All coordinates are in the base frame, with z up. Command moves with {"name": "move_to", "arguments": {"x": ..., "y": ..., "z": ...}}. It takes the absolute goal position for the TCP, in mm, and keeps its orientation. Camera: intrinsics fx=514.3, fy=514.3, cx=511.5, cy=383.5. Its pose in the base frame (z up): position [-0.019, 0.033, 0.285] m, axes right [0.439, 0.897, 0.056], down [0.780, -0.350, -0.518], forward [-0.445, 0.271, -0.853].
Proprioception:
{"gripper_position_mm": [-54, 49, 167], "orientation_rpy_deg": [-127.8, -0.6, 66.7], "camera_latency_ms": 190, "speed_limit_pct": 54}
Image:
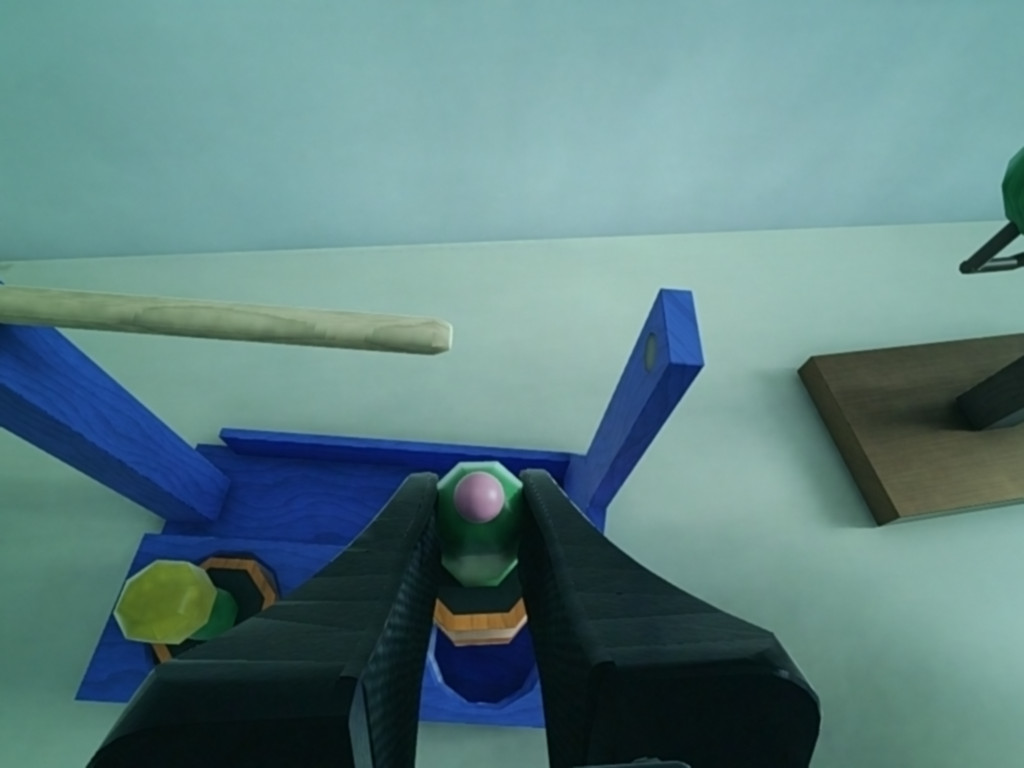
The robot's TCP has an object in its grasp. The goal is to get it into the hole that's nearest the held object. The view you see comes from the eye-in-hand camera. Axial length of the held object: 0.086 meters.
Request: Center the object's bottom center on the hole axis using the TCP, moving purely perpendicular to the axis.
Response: {"name": "move_to", "arguments": {"x": -40, "y": 46, "z": 167}}
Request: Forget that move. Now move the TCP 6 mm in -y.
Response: {"name": "move_to", "arguments": {"x": -54, "y": 43, "z": 167}}
